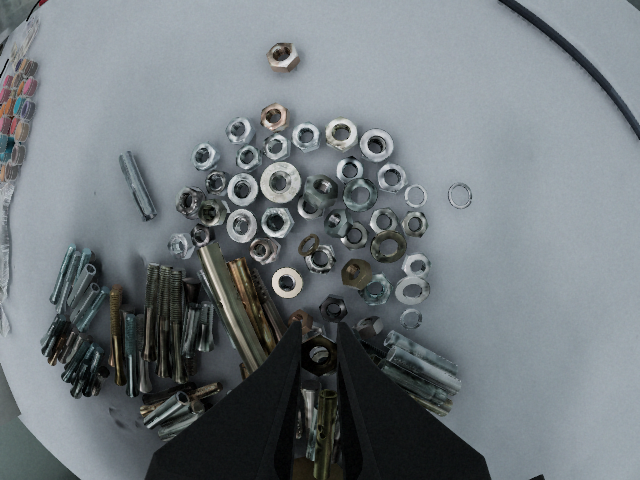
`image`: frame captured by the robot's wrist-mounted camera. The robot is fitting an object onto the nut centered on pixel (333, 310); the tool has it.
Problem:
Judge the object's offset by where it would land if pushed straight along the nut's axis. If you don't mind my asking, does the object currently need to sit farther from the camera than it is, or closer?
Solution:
closer
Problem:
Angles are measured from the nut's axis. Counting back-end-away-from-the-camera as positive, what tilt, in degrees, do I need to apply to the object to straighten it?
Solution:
19 degrees
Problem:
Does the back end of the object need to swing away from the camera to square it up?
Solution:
Yes
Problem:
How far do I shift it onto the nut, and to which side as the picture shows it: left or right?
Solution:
0.9 mm to the right
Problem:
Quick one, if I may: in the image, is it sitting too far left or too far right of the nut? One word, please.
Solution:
left
